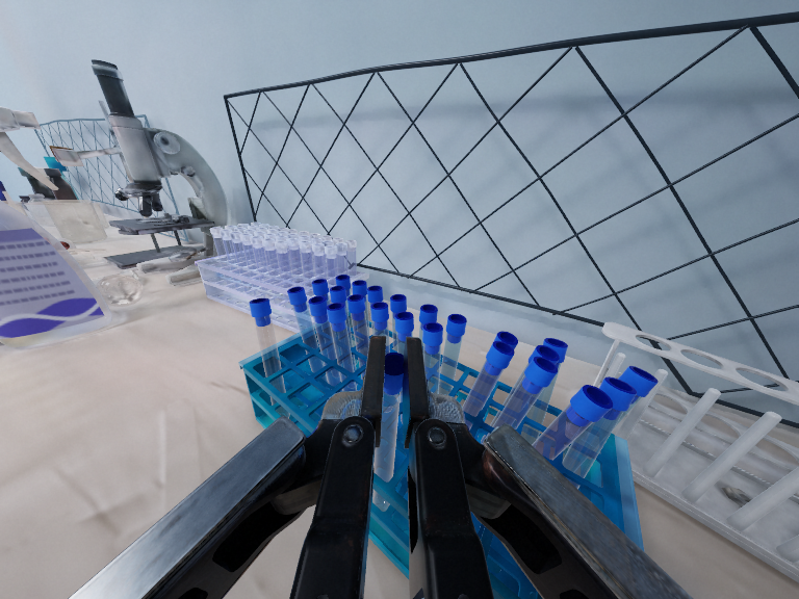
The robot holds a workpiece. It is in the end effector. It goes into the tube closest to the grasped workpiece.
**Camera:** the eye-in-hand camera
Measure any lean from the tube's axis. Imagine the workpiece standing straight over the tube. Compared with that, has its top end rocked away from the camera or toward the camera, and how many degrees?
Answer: Toward the camera, 11 degrees.
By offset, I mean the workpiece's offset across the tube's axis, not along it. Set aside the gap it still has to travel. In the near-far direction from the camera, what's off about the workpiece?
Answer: It's too far from the camera.
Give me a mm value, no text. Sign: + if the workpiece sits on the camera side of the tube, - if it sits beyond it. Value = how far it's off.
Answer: -5
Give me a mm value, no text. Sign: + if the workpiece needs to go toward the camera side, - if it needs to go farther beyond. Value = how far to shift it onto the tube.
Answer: 5
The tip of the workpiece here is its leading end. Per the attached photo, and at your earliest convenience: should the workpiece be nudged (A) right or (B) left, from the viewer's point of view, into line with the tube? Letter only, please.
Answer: B
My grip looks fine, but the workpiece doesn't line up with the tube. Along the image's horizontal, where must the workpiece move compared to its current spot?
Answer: To the left of it.
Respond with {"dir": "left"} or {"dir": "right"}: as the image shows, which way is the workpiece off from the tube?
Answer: {"dir": "right"}
